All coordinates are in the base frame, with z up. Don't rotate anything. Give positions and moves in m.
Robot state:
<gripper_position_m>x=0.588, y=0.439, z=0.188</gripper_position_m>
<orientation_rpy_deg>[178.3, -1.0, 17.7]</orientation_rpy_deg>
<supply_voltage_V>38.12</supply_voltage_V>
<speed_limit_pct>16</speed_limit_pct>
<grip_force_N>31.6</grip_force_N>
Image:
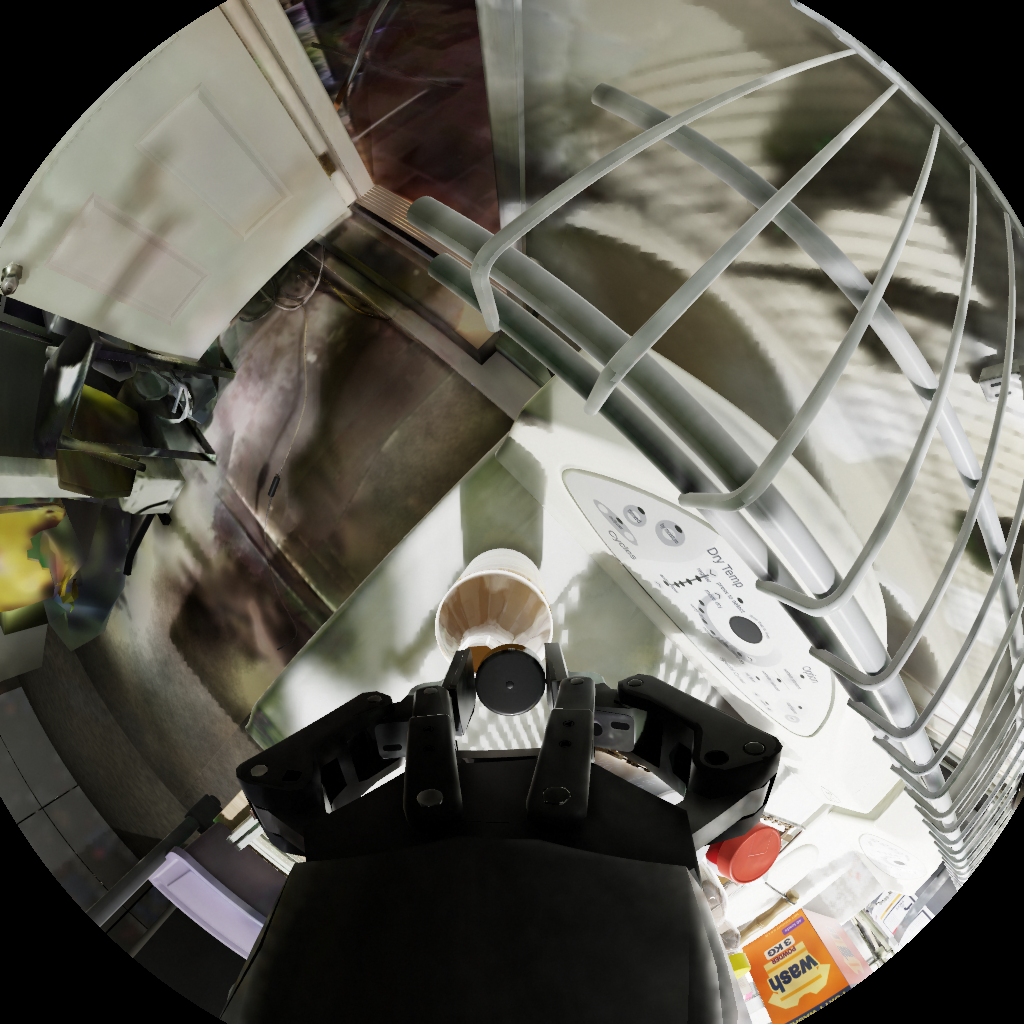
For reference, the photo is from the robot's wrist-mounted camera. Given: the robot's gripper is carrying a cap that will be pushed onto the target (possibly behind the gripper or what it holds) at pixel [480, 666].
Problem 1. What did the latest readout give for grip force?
31.6 N
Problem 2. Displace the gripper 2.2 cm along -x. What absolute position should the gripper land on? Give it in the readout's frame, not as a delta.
x=0.566, y=0.439, z=0.188
